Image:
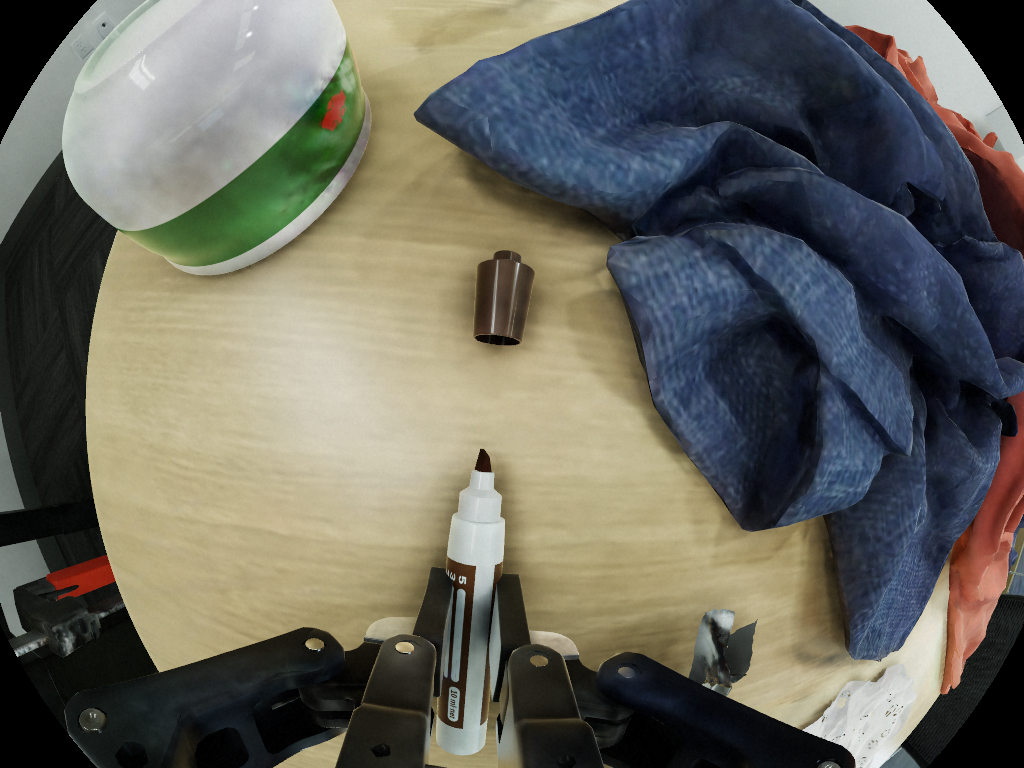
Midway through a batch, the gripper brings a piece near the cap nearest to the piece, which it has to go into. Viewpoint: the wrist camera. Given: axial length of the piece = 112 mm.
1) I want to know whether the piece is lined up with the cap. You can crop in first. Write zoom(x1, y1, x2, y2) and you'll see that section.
zoom(310, 260, 600, 550)
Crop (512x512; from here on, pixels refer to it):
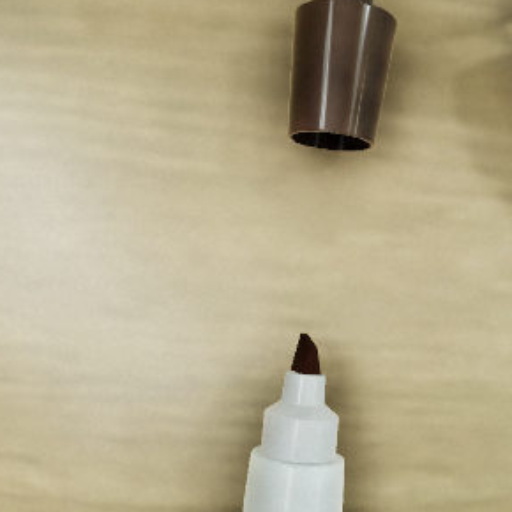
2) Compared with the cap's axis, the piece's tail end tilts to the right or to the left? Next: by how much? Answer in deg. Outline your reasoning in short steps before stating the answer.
Leading end at x=308, y=334
20 mm back along its center line: x=297, y=450
If it were straight, that would be at x=296, y=449
The difference has a component of 1.0 px to the right
At about 5.92 px/mm, that's 1.0 / 5.92 = 0.2 mm
Its tail end leans asin(0.2 / 20) = 1° that way, so its leading end points to the left
Answer: Right, 1 degree
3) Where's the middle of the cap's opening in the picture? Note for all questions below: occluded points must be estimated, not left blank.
x=331, y=141
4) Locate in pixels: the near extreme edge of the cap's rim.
x=332, y=132
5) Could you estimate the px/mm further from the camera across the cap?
1.2
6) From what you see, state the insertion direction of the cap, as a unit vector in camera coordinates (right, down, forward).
[0.11, -0.99, 0.11]
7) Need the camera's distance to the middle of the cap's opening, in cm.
12.0 cm
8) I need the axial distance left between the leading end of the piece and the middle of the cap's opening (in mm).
33.3 mm
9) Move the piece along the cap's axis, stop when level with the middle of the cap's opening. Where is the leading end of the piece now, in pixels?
x=330, y=139
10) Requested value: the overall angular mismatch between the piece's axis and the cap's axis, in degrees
1 degree
